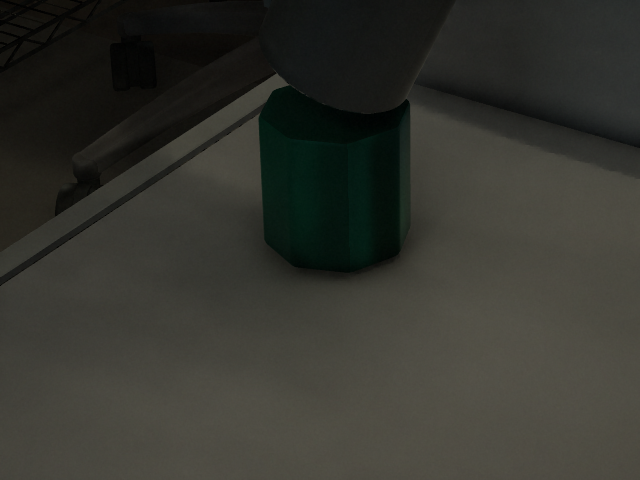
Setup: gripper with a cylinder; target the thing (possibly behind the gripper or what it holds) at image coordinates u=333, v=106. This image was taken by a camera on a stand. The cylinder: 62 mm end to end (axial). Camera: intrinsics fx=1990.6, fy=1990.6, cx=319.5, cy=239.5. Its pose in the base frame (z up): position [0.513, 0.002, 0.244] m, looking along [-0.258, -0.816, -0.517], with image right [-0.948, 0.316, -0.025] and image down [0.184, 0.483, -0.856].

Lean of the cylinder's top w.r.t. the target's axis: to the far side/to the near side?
near side

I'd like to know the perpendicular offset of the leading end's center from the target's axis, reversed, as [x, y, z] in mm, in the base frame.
[0.2, 0.1, 0.0]

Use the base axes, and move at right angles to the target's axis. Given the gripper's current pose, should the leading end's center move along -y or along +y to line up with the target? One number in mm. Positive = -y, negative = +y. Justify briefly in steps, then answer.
Move right ≈ -0.1 mm, along [-0.95, 0.31, 0.00]
Move to the far side ≈ -0.1 mm, along [-0.31, -0.95, 0.00]
y: -0.1 × 0.31 + -0.1 × -0.95 = 0.1 mm
=> -0.1

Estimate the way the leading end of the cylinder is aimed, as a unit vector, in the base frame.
[0.32, -0.25, -0.91]

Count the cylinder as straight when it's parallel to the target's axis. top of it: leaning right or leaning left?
right

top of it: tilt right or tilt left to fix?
left

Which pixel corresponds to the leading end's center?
(333, 63)

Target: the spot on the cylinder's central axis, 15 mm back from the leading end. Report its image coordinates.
(354, 18)

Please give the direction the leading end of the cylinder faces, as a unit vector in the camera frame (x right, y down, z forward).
[-0.36, 0.72, 0.59]

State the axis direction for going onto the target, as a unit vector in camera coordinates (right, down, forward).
[0.03, 0.86, 0.52]

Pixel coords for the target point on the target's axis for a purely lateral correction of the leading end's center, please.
(332, 63)

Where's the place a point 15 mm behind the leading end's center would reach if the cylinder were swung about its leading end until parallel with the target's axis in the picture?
(332, 11)

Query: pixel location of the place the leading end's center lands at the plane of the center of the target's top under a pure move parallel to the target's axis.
(334, 106)
